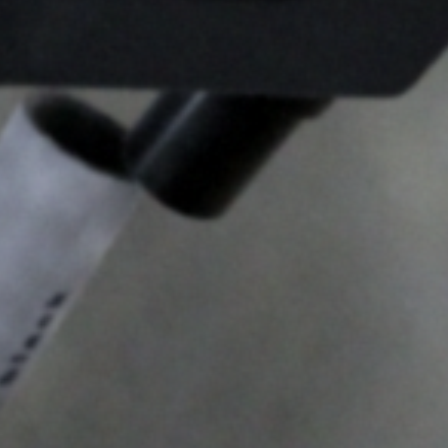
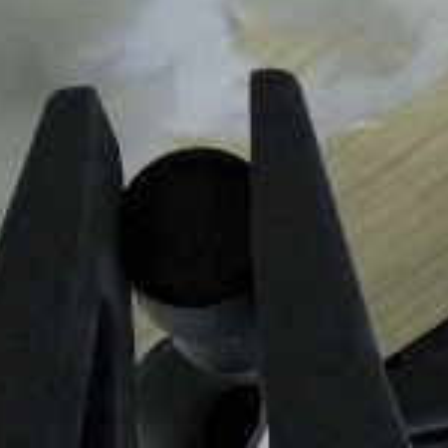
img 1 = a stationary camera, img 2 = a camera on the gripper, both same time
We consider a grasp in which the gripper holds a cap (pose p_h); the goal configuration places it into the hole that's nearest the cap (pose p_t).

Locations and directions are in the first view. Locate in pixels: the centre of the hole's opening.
[90, 134]
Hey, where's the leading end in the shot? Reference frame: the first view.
[174, 176]
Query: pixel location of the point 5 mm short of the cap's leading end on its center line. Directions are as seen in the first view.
[204, 138]
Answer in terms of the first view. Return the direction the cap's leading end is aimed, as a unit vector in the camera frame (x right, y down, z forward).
[-0.56, 0.73, 0.39]
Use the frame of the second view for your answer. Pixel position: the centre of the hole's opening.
[196, 403]
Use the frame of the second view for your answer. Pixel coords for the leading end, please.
[232, 311]
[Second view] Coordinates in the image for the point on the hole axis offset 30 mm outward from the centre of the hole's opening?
[81, 322]
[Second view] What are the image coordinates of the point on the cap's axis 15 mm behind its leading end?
[209, 259]
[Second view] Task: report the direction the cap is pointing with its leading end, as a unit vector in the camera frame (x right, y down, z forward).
[0.11, 0.51, 0.85]
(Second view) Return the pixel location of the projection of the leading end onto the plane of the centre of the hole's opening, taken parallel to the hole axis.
[235, 314]
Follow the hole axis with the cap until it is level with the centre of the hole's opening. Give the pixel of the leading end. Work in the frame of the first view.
[167, 186]
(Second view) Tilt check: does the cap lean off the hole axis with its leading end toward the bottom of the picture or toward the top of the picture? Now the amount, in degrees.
2 deg down
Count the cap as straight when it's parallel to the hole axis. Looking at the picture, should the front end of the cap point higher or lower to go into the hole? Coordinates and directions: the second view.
higher
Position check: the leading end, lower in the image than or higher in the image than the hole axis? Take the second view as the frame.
Higher
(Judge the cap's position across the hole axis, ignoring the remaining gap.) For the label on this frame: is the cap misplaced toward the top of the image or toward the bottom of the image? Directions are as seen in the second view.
Top
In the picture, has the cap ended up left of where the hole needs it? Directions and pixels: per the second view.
No
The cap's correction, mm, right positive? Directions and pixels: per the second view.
-3.6 mm
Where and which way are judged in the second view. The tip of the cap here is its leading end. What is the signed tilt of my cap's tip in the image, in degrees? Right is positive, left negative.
-8°
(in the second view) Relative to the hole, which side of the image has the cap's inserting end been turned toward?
Left
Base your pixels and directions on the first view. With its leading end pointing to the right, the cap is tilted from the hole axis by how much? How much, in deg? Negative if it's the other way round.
-5
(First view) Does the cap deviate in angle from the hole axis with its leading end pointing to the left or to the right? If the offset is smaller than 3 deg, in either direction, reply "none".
Left
